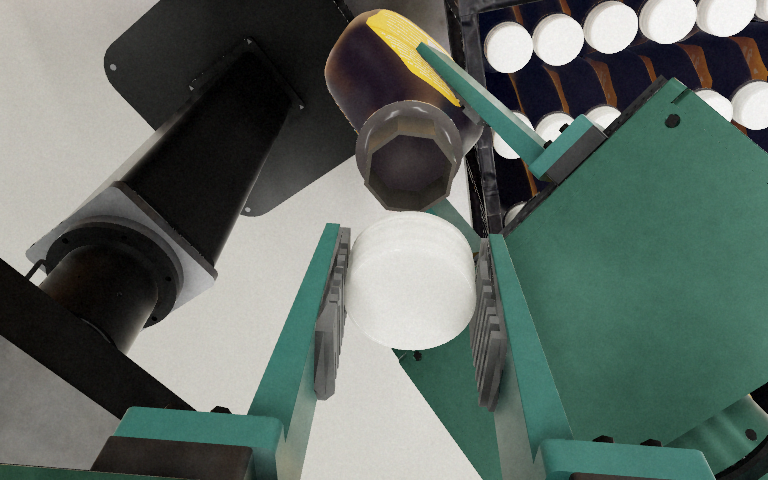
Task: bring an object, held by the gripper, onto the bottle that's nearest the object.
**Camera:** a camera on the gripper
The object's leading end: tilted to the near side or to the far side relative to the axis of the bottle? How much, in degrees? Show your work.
If it were straight, the object would be seen about 35° from end-on
It's seen about 35° from end-on
Its rear end leans 35 - 35 = 0°
Answer: 0 deg
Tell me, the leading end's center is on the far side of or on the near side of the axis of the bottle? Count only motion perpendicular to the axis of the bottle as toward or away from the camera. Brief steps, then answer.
Leading end at [411, 263], bottle at [409, 174]
Gap along the axis ≈ 31.1 mm
Pushed straight on, it lands at [408, 212]
Its miss has a component of 38.3 px to the far side
Scale that way ≈ 2.61 px/mm
Offset = 38.3 / 2.61 = 14.7 mm
Answer: Far side
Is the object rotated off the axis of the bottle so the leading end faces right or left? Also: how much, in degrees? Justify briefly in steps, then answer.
Leading end at [411, 263]
10 mm back along its center line: [410, 283]
If it were straight, that would be at [412, 283]
The difference has a component of 2.3 px left
At about 3.51 px/mm, that's 2.3 / 3.51 = 0.7 mm
Its rear end leans asin(0.7 / 10) = 4° that way, so its leading end points right
Answer: 4 deg right
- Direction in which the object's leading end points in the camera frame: [0.07, -0.54, 0.84]
